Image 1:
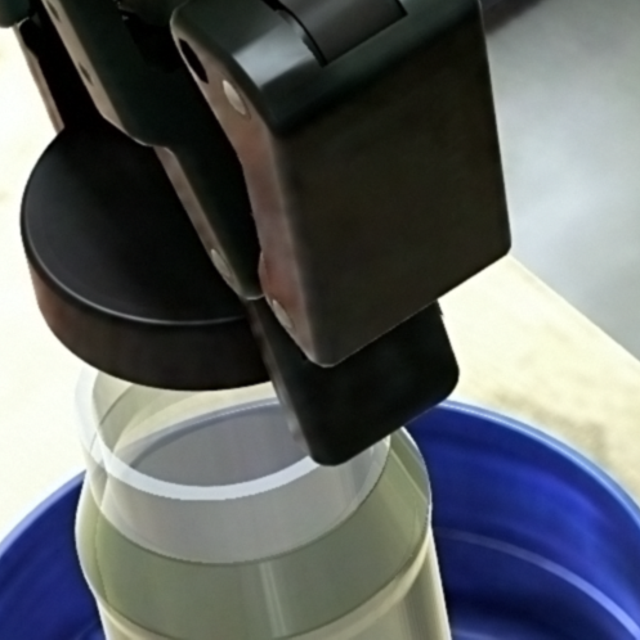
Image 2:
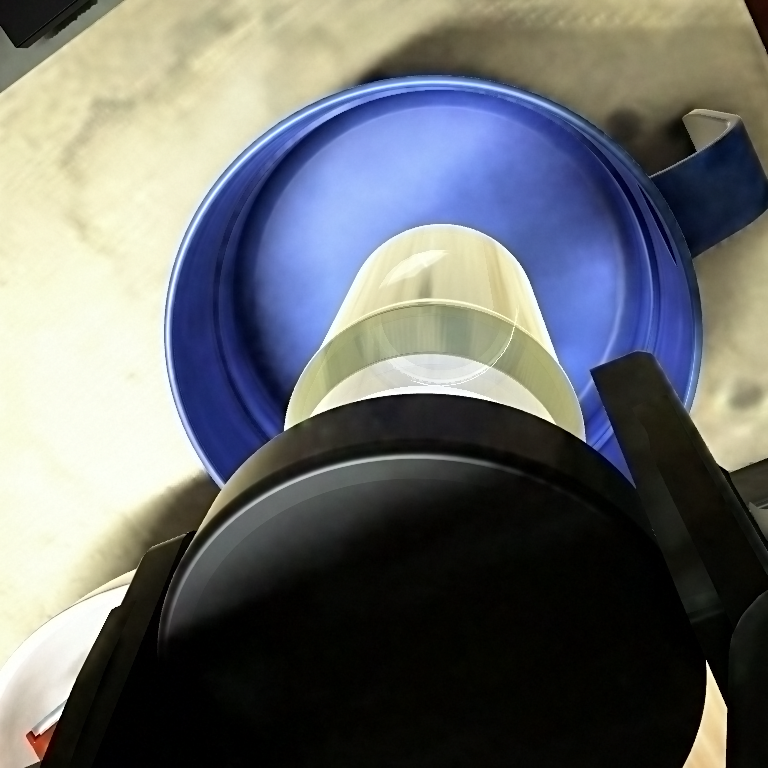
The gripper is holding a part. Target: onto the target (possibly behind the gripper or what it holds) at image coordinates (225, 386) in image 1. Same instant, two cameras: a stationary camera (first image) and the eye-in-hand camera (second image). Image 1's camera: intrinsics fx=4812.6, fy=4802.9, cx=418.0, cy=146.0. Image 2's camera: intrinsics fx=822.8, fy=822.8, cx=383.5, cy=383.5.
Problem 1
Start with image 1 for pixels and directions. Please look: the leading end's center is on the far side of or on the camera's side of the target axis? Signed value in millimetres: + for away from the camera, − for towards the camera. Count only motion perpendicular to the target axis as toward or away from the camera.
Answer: -1.2
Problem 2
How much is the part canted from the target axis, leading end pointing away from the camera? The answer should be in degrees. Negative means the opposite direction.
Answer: -1
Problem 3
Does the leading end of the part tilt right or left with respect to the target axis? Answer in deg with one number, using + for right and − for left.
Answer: 0
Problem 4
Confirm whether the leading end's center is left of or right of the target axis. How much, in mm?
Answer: Right, 3.9 mm
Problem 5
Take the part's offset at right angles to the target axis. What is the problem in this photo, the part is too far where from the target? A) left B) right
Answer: B
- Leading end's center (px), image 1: (227, 252)
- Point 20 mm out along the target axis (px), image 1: (201, 279)
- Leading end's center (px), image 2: (428, 617)
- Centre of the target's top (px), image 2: (427, 526)
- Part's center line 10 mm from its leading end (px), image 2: (423, 684)
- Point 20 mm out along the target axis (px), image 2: (421, 620)
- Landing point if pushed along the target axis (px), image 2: (434, 500)
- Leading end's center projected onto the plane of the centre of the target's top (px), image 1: (255, 386)
